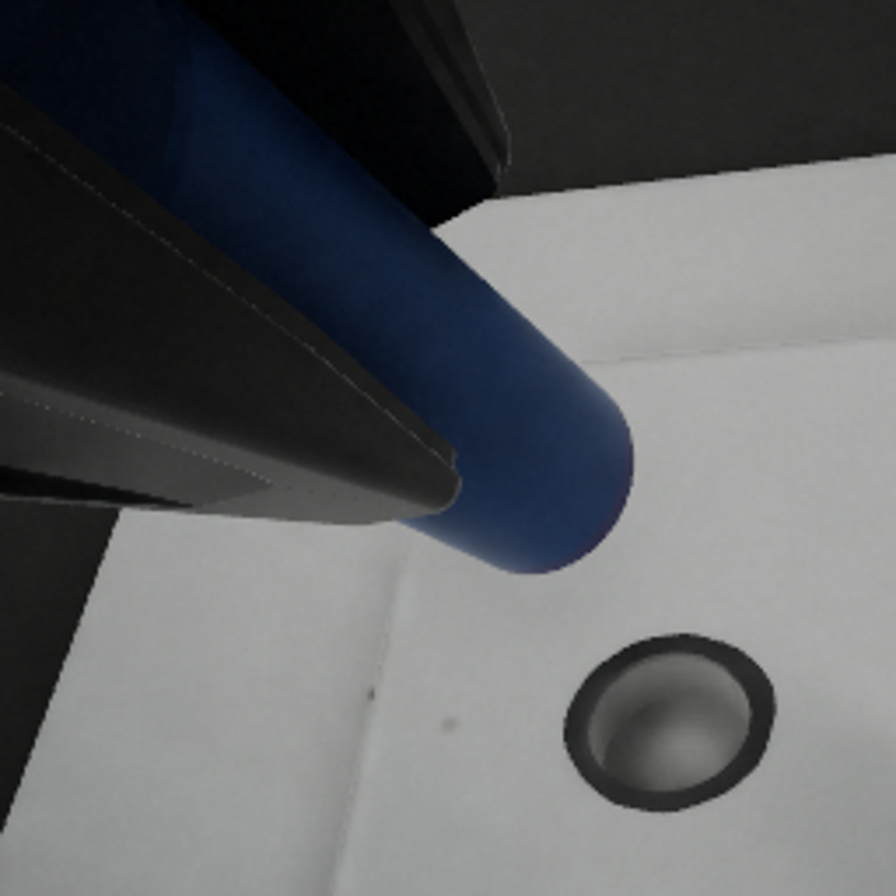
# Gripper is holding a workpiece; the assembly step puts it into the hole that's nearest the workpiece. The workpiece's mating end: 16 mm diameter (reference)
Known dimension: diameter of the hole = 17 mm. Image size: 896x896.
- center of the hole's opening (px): (668, 720)
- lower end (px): (540, 474)
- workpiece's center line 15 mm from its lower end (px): (444, 410)
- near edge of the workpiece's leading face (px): (581, 562)
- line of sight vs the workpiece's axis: 30°
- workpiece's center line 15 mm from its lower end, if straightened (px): (486, 317)
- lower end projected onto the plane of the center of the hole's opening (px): (633, 742)
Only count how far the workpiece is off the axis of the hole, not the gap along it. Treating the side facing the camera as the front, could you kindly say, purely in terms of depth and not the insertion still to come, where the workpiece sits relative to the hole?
In front of it
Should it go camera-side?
No.
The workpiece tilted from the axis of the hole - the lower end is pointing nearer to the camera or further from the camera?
further
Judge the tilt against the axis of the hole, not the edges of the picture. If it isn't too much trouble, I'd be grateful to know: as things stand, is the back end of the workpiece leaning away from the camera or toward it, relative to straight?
Toward
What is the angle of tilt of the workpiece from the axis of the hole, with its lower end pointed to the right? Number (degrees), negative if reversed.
17
